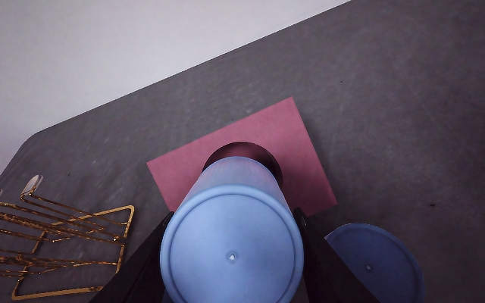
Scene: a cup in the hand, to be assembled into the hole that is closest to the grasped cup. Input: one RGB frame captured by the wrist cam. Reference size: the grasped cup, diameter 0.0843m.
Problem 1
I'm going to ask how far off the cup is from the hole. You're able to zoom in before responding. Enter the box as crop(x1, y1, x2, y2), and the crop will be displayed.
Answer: crop(120, 63, 360, 303)
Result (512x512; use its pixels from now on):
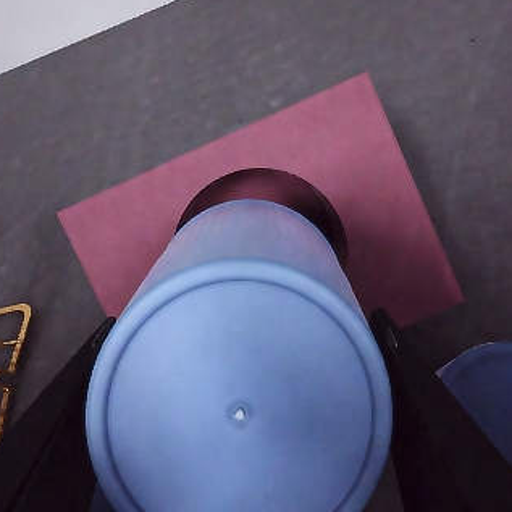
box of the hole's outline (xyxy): [172, 168, 347, 341]
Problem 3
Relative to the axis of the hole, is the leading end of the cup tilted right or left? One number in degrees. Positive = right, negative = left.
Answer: 0
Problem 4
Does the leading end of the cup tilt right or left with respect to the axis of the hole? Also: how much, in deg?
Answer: 0°
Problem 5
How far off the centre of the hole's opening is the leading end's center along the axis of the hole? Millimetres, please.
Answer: Hard to tell from nearly end-on: about 12 to 34 mm. A side view would settle it.
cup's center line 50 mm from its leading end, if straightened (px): (245, 342)
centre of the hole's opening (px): (260, 255)
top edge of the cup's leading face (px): (249, 199)
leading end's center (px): (249, 293)
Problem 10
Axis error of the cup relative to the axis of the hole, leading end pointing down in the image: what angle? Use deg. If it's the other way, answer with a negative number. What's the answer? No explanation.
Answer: 6
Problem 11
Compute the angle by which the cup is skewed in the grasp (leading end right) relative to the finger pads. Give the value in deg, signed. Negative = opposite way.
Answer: -1
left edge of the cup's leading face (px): (155, 293)
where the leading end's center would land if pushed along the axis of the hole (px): (250, 281)
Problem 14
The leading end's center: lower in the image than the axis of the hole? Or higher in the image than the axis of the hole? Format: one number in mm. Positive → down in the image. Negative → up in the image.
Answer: 12.8
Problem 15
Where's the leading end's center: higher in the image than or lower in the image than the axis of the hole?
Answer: lower
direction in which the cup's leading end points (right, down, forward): [-0.01, 0.05, 1.00]
